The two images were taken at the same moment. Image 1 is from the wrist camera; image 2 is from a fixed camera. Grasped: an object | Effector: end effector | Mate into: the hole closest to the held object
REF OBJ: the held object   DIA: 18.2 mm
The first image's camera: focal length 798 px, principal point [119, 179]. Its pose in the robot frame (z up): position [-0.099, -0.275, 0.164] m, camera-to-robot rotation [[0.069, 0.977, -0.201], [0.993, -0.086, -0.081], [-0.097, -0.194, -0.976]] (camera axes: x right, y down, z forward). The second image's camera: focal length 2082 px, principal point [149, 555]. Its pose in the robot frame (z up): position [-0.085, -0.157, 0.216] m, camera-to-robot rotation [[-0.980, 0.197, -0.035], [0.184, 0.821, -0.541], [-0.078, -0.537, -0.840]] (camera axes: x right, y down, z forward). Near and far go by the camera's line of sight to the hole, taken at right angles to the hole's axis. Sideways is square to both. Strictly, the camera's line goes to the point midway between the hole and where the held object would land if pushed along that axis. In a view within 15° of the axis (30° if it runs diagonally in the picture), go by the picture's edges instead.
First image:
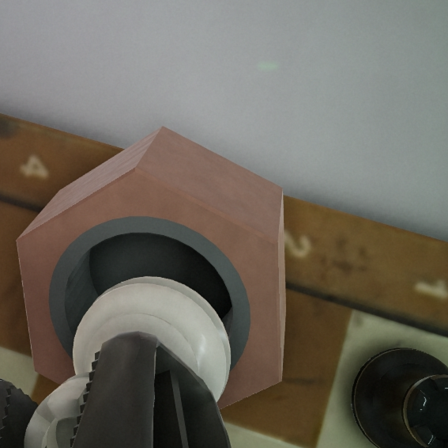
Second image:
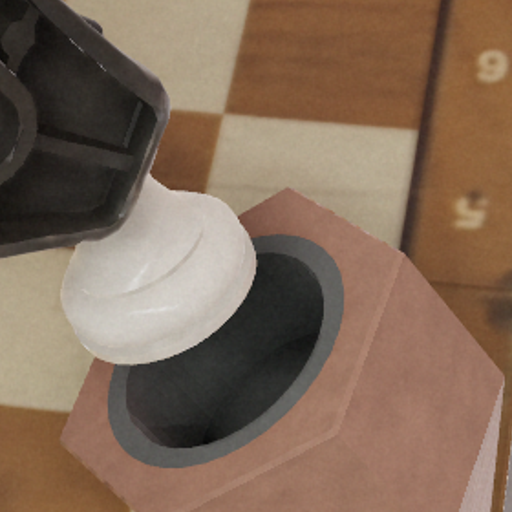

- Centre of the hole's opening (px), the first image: [146, 312]
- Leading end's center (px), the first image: [155, 349]
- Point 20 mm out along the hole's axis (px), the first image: [112, 397]
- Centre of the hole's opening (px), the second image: [222, 348]
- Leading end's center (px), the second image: [168, 295]
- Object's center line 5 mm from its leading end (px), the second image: [145, 256]
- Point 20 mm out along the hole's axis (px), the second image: [101, 223]
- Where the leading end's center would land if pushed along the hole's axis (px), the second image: [237, 367]
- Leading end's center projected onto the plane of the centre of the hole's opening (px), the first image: [171, 303]
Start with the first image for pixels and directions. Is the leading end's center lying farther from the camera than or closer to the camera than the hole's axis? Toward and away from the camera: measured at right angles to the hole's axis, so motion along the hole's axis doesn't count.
Closer
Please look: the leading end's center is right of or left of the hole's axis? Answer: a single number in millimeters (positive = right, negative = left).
2.7
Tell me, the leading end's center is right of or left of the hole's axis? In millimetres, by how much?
Right, 2.7 mm
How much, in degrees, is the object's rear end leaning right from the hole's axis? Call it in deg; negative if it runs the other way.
-7
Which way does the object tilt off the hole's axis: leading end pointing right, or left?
Right
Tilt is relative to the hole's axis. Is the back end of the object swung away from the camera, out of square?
No
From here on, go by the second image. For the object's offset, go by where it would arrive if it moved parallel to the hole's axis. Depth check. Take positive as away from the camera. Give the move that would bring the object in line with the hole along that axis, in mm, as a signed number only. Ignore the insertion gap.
+3.7
